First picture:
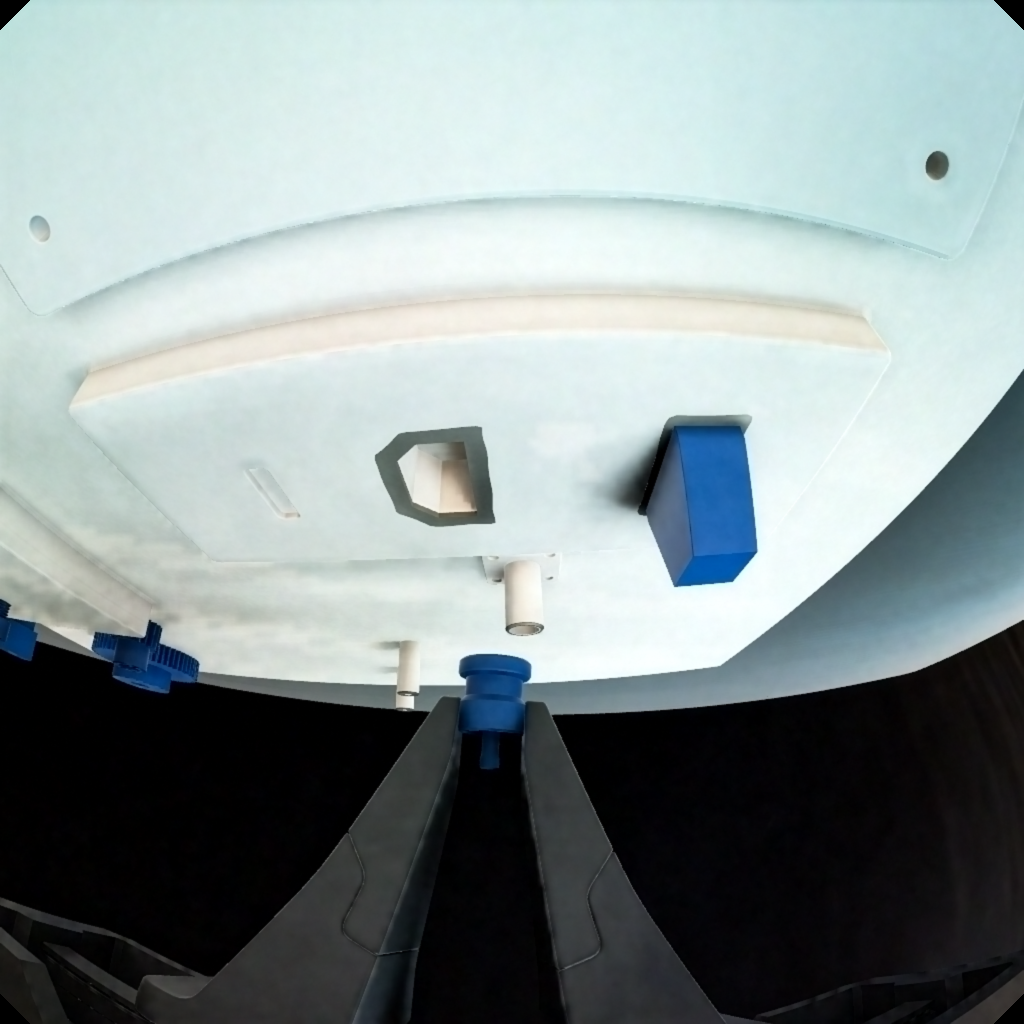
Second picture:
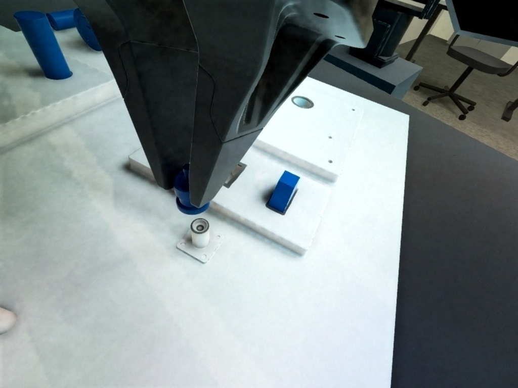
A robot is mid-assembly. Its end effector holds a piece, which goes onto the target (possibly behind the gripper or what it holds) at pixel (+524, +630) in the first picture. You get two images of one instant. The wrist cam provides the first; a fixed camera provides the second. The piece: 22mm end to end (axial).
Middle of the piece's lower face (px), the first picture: [495, 662]
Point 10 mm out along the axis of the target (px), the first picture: [526, 675]
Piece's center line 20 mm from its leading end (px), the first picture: [489, 759]
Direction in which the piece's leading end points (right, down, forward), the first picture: [0.05, -0.85, 0.53]
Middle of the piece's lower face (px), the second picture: [193, 202]
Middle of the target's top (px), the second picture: [200, 225]
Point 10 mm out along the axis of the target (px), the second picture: [199, 213]
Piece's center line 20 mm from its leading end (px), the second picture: [188, 169]
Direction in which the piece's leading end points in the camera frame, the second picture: [-0.10, 0.67, 0.74]
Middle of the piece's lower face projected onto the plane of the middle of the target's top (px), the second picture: [194, 212]
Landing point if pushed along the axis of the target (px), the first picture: [494, 625]
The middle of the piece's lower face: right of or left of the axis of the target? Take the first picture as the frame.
Left
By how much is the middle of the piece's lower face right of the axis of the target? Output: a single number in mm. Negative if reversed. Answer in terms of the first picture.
-6.3
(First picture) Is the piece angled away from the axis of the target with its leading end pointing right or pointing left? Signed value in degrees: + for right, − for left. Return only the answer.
4
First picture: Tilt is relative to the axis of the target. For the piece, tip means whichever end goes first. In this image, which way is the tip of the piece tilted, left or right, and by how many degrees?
Right, 4 degrees
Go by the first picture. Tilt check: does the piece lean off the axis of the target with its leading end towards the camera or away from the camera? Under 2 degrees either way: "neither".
neither
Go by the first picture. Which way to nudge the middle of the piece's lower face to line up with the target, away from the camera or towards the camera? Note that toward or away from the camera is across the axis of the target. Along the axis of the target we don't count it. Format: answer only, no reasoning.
Away
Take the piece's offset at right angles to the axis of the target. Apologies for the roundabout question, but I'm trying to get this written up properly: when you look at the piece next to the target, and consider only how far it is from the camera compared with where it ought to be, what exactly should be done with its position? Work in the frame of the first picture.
Move it farther from the camera
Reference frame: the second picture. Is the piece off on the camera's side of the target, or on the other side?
the other side
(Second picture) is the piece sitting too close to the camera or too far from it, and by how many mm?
too far from the camera, 7.3 mm
